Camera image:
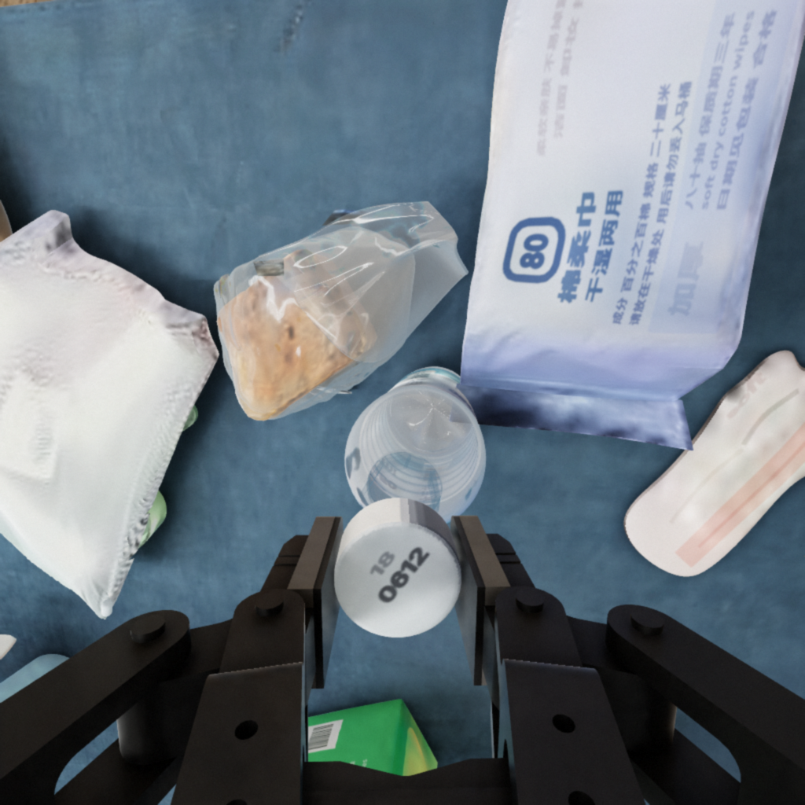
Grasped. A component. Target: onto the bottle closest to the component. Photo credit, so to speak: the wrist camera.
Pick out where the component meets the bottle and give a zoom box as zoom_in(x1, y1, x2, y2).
zoom_in(300, 420, 520, 640)
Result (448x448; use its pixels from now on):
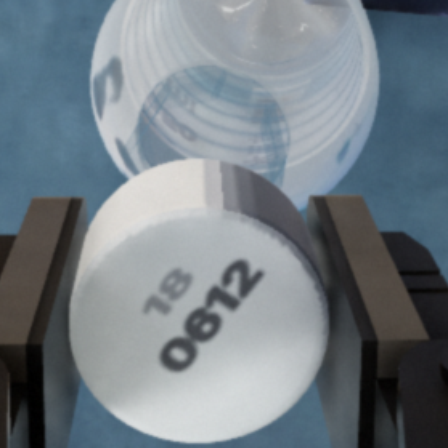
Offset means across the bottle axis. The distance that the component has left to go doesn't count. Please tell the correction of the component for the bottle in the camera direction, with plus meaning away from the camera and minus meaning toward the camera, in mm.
-2.8 mm
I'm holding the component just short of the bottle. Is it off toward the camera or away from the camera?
It's off away from the camera.
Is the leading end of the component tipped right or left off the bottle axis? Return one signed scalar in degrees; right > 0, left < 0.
-9
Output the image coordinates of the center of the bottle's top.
(200, 170)
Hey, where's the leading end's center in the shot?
(198, 263)
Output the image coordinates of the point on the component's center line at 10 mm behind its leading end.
(198, 304)
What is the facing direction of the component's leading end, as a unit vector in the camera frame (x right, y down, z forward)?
[-0.02, -0.19, 0.98]
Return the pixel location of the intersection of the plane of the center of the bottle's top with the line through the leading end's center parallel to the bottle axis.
(218, 194)
